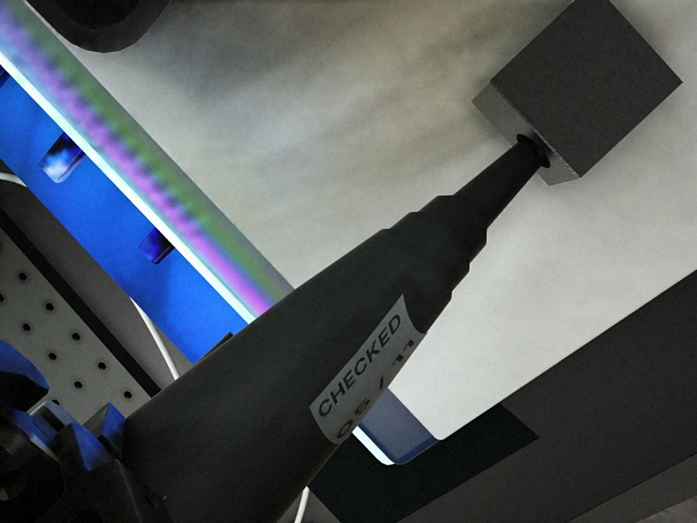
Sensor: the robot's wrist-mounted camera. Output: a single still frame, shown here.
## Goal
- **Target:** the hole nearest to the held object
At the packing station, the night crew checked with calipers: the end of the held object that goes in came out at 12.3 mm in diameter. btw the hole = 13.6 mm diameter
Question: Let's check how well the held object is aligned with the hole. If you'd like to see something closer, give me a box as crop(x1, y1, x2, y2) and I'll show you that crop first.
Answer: crop(400, 80, 570, 250)
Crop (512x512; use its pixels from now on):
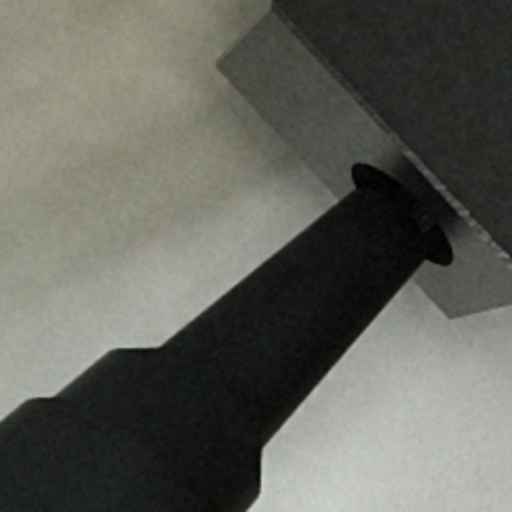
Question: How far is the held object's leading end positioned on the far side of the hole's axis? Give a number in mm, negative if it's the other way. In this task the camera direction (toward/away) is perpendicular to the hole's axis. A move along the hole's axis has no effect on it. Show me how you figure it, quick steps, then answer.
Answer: Leading end at (386, 227), hole at (401, 214)
Gap along the axis ≈ 1.4 mm
Pushed straight in, it lands at (396, 218)
Its miss has a component of 5.8 px further from the camera
Scale that way ≈ 3.09 px/mm
Offset = 5.8 / 3.09 = 1.9 mm
Answer: 1.9
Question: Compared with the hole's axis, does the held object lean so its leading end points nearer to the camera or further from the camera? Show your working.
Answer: If it were straight, the held object would be seen about 74° from end-on
It's seen about 62° from end-on
Its rear end leans 74 - 62 = 12° nearer to the camera, so its leading end points further from the camera
Answer: Further
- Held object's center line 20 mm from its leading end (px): (248, 360)
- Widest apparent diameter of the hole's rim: 139 px
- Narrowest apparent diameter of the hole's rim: 42 px
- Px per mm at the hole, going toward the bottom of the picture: 10.3
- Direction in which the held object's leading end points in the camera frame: [0.72, -0.67, 0.19]
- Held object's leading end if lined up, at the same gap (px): (391, 224)
